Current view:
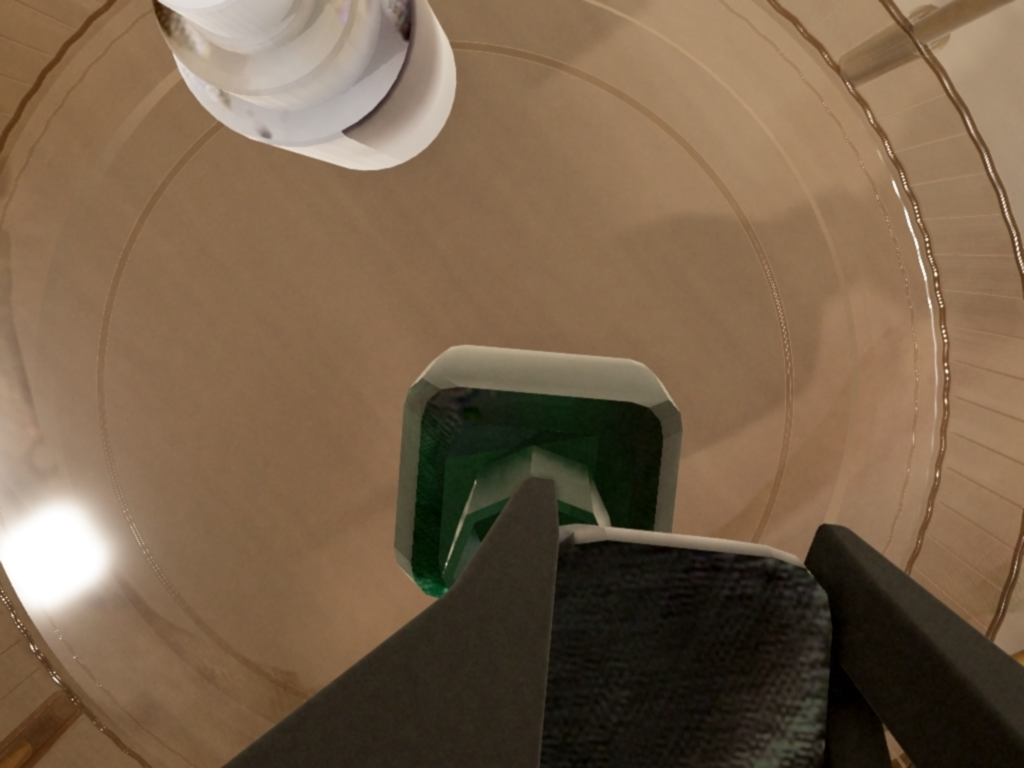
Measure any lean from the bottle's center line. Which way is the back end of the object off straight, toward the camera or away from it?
Toward the camera, by 15°.

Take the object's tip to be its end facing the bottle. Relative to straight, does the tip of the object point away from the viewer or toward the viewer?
away

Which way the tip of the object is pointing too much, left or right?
It points too much to the left.

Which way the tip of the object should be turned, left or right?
It should be turned to the right.

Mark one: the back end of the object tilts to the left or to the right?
right

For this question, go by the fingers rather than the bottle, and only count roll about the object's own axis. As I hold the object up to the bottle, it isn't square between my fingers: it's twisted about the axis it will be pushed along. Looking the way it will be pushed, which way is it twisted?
Counterclockwise

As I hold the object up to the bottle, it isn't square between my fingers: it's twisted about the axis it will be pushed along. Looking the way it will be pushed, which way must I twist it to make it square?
Clockwise

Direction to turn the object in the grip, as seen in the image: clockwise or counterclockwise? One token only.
clockwise

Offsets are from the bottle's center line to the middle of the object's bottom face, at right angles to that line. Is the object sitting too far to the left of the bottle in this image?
No

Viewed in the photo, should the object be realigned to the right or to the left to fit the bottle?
Left

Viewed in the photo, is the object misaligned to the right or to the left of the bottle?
Right

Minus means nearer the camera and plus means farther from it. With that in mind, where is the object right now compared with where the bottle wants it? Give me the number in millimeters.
+6.4 mm

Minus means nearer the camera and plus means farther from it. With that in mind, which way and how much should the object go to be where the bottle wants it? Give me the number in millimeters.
-6.4 mm
